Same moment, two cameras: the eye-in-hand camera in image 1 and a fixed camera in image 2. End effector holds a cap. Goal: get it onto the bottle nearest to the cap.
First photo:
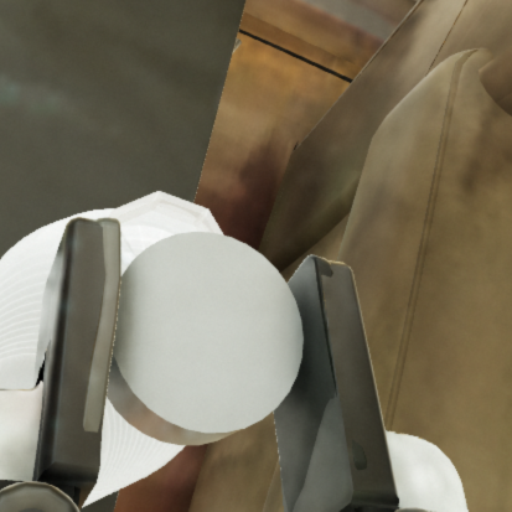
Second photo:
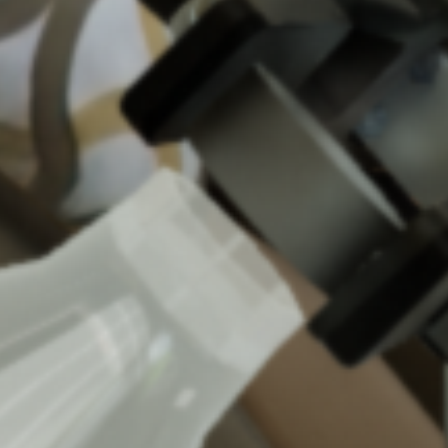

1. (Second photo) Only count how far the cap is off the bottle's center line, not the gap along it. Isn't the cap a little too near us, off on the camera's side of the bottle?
No
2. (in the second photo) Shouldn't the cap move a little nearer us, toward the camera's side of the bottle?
Yes
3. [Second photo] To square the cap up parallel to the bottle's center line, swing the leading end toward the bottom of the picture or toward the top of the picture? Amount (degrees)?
0 deg
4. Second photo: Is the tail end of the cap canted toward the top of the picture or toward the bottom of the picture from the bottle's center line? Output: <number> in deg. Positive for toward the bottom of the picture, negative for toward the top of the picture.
0
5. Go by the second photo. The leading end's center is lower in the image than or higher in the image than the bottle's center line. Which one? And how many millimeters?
higher, 0.2 mm
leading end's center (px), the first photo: [186, 346]
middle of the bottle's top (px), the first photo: [167, 256]
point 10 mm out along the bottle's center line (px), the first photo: [185, 234]
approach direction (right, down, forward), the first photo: [-0.34, 0.46, 0.82]
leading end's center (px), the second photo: [262, 213]
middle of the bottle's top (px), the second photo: [234, 243]
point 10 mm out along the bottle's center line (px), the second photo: [297, 184]
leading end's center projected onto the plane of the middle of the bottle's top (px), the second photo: [246, 229]
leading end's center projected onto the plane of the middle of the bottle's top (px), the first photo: [181, 351]
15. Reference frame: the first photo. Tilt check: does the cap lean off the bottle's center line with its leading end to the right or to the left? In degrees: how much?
0 deg
